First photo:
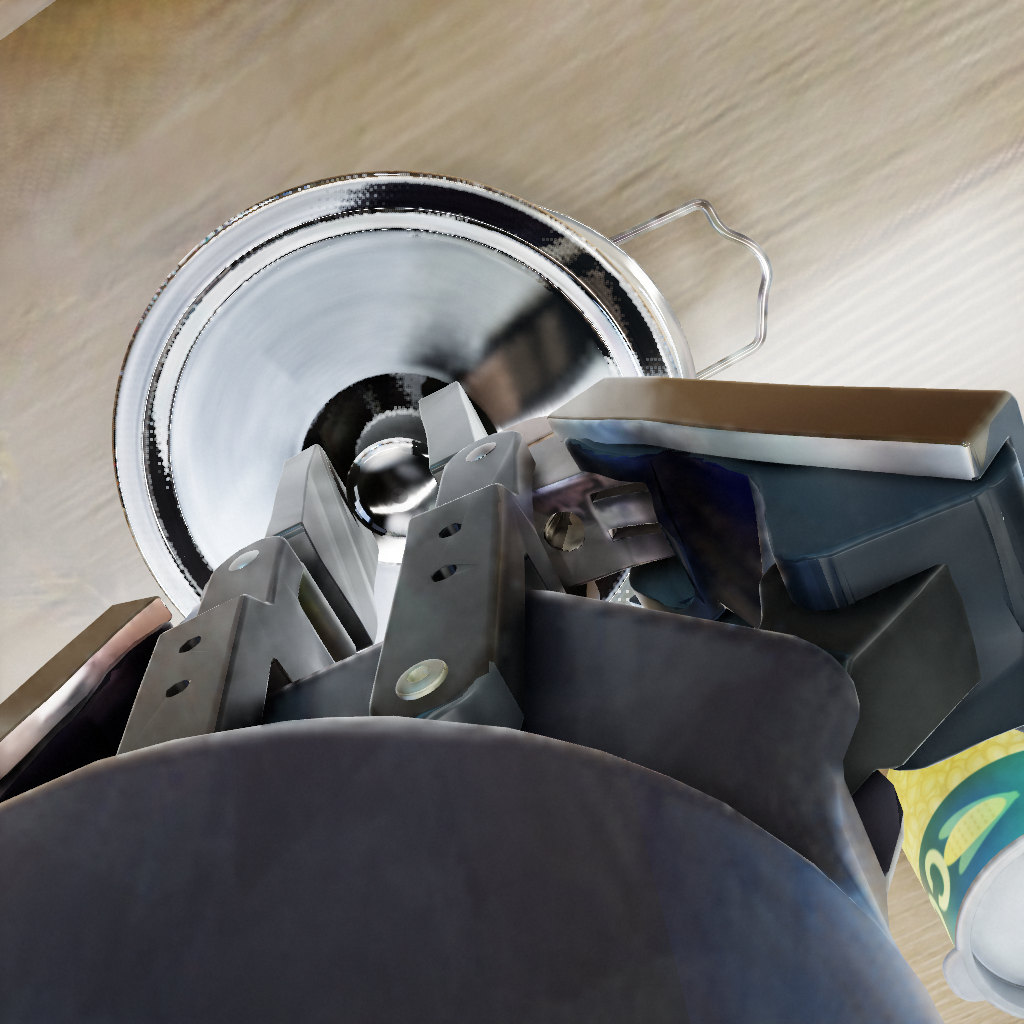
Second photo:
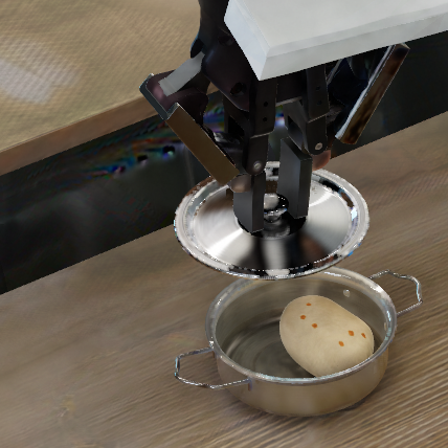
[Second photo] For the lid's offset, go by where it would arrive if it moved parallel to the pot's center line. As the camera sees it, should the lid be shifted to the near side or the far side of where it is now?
the near side
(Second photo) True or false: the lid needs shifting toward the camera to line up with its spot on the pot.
True
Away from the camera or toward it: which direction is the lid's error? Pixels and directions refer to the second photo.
Away from the camera.
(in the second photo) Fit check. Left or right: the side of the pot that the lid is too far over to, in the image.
Left
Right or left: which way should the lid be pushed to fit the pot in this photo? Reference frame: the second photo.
It should be pushed to the right.
